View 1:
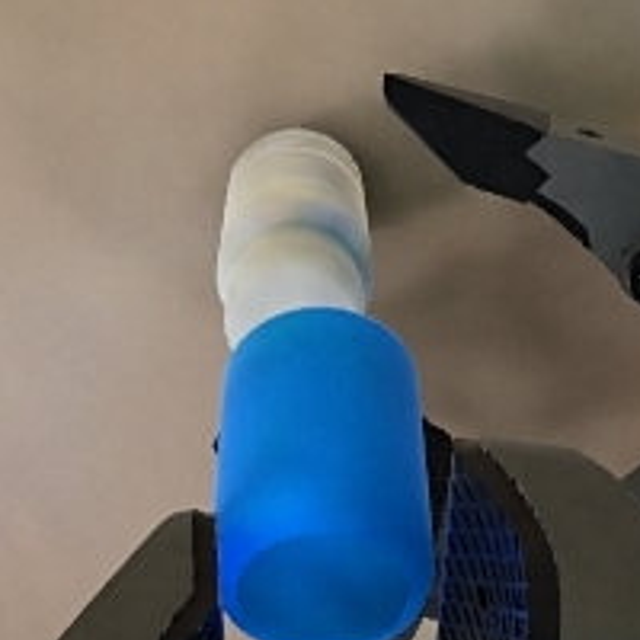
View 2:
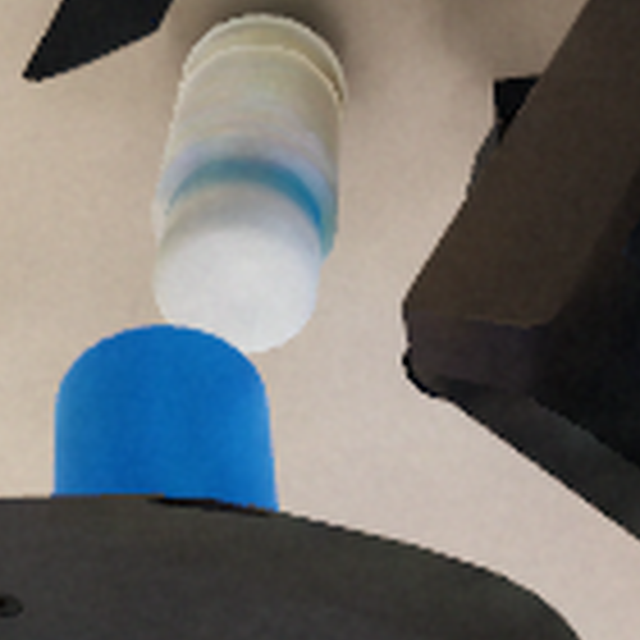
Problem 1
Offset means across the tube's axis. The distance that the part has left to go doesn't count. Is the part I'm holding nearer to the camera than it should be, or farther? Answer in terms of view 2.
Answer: It's nearer than it should be.
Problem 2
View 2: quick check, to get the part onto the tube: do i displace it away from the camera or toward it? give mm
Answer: away from the camera, 3.6 mm
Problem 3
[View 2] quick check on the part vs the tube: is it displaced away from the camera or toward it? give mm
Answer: toward the camera, 3.6 mm
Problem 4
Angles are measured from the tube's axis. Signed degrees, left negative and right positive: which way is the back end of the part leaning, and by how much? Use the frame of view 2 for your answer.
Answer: +8°
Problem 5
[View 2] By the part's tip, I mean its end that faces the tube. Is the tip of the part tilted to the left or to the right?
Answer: The tip is tilted to the left.
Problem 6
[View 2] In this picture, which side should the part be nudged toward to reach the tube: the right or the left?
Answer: It should be nudged toward the right.
